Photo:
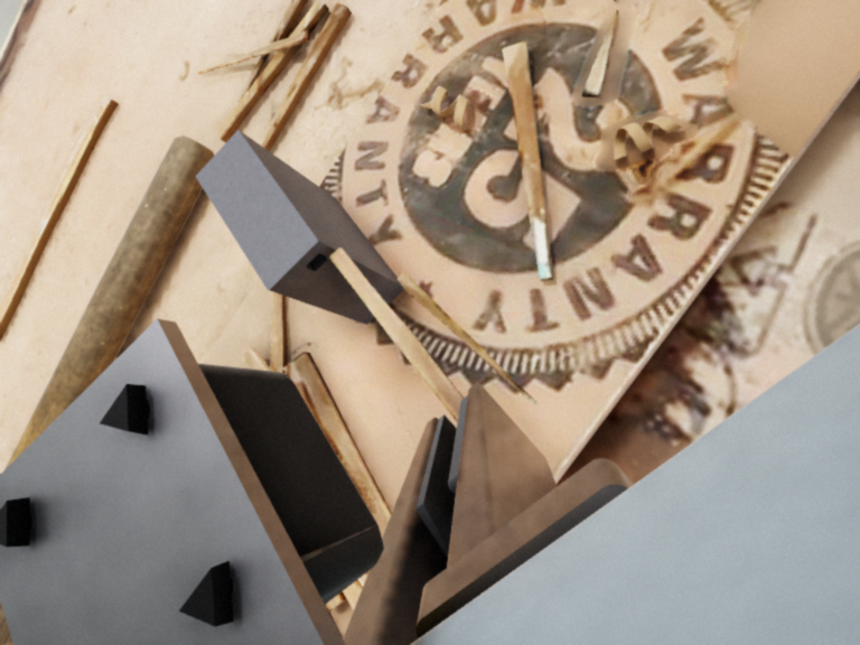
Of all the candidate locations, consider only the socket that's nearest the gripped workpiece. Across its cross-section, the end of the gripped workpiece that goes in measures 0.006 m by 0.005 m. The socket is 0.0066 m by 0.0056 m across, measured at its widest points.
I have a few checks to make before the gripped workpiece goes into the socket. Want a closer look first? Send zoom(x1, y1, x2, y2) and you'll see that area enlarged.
zoom(260, 170, 400, 310)
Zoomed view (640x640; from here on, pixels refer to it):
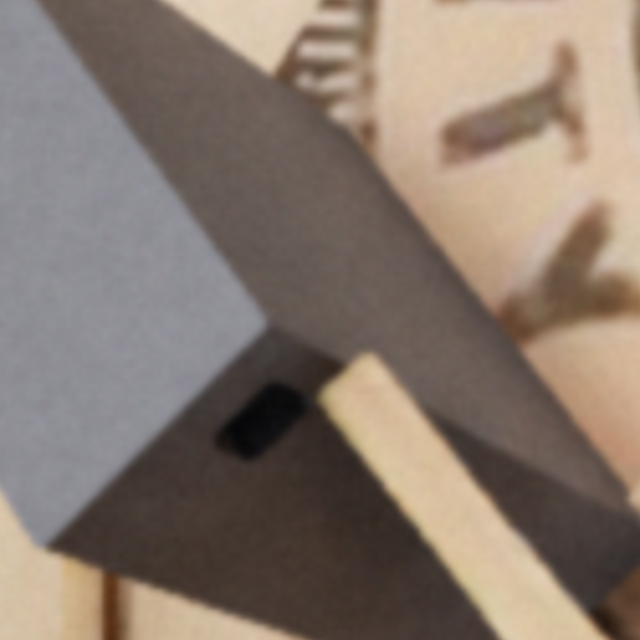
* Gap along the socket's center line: 2 mm
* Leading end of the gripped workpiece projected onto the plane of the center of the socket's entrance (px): (335, 359)
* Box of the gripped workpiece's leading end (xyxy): [313, 350, 389, 411]
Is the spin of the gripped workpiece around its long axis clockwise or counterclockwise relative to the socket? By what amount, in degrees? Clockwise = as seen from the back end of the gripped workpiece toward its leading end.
Clockwise, 8.4°
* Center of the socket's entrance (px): (262, 422)
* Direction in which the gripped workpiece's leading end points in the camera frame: [-0.62, -0.76, 0.19]
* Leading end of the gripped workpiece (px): (352, 381)
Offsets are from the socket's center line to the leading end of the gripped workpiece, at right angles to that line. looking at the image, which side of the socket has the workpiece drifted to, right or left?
right
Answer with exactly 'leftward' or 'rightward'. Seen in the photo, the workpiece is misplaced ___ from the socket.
rightward
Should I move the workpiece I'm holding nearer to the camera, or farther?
I should move it farther.
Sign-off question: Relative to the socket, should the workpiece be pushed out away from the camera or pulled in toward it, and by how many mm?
Out away from the camera, 1 mm
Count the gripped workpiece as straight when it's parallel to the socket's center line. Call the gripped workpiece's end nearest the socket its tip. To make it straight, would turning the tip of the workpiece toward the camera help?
No
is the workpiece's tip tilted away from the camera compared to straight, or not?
no
